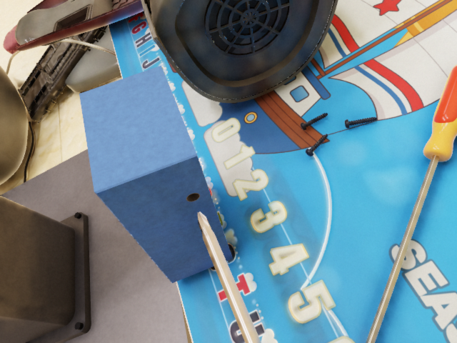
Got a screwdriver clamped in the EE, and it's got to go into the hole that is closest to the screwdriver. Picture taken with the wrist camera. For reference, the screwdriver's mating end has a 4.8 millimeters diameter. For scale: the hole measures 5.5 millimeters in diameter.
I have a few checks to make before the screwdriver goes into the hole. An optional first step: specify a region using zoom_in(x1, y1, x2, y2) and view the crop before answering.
zoom_in(140, 160, 280, 300)
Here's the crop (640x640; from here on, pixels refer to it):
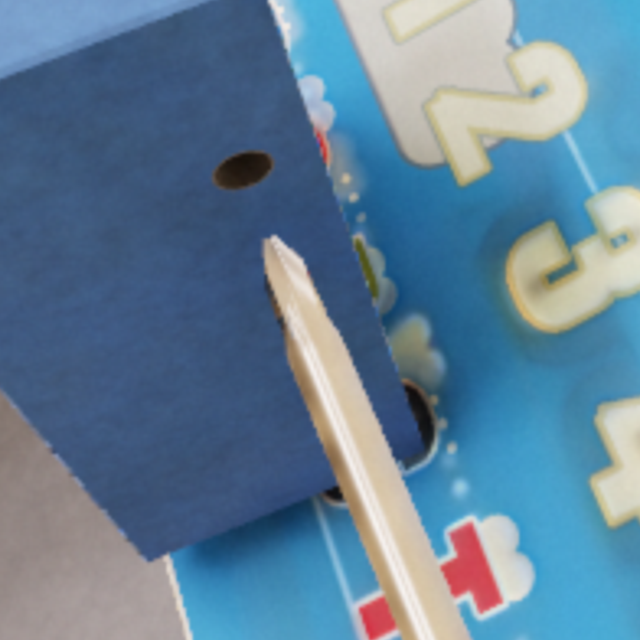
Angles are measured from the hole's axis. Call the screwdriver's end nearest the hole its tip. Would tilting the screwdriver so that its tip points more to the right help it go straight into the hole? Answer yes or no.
yes
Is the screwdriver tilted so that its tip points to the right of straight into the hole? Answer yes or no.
no
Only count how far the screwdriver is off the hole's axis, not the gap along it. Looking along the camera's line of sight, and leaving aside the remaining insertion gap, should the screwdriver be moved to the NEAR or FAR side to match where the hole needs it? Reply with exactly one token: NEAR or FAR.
FAR
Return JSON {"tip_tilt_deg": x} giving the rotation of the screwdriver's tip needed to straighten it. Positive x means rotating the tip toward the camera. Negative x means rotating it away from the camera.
{"tip_tilt_deg": -5}
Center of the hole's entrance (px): (243, 170)
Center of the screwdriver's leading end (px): (269, 239)
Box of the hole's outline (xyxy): [214, 152, 271, 188]
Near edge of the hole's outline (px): (237, 154)
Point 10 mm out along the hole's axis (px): (275, 259)
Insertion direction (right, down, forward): [-0.34, -0.74, 0.58]
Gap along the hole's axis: 10.5 mm
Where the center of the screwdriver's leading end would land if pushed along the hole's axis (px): (235, 144)
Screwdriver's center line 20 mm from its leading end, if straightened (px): (342, 446)
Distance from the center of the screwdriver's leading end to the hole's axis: 4.4 mm
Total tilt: 6°
